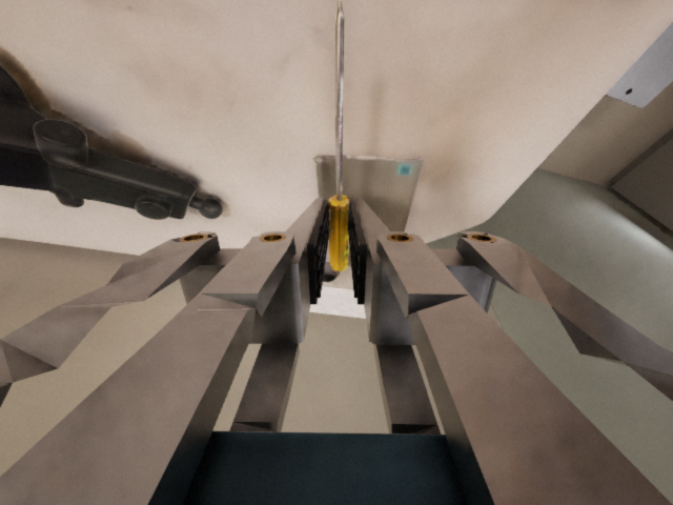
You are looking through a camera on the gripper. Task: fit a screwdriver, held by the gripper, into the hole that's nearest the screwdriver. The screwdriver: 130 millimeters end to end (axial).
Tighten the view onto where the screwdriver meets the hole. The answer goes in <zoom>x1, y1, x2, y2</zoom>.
<zoom>280, 200, 390, 310</zoom>
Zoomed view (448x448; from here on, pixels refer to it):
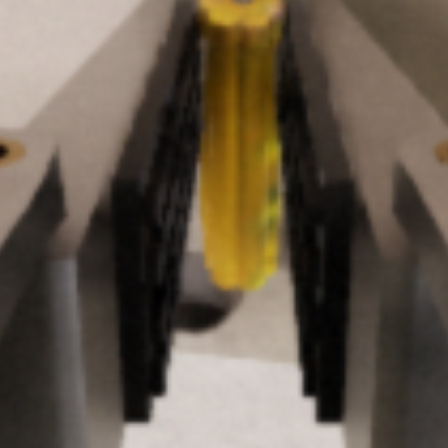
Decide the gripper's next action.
Shift the screwdriver 9.4 mm to the left. Then guide it straight in.
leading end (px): (241, 269)
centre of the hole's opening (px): (189, 289)
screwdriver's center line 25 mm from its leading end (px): (241, 171)
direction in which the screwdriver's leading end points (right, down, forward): [0.01, 0.66, 0.75]
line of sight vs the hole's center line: 38°
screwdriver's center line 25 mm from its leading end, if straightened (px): (241, 168)
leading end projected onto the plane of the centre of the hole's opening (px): (241, 283)
